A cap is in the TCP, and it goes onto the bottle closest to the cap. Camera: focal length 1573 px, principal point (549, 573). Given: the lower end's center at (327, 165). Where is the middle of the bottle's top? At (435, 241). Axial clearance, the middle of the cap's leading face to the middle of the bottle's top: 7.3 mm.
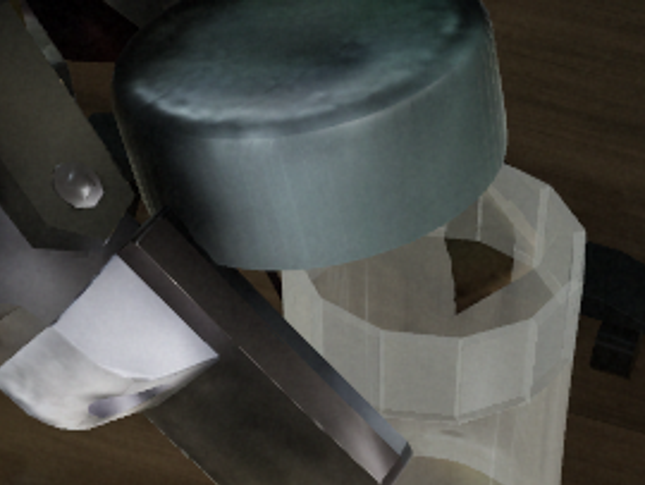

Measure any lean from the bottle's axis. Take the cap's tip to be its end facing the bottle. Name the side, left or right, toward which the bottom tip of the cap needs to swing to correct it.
left

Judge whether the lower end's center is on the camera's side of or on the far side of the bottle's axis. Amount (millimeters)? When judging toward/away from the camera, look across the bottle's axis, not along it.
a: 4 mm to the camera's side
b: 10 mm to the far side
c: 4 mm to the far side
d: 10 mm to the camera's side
c

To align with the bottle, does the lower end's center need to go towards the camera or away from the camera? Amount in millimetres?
4 mm towards

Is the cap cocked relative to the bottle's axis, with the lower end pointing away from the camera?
No

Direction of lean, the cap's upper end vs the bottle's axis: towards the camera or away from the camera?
Away

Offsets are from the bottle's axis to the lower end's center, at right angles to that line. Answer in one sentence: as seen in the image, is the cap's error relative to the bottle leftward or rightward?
Its error is leftward.

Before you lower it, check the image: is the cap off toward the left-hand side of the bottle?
Yes
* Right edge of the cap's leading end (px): (508, 138)
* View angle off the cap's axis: 60°
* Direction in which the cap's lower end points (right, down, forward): [0.12, 0.69, 0.71]
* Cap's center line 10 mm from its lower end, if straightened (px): (325, 88)
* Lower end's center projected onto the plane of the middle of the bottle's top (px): (328, 217)
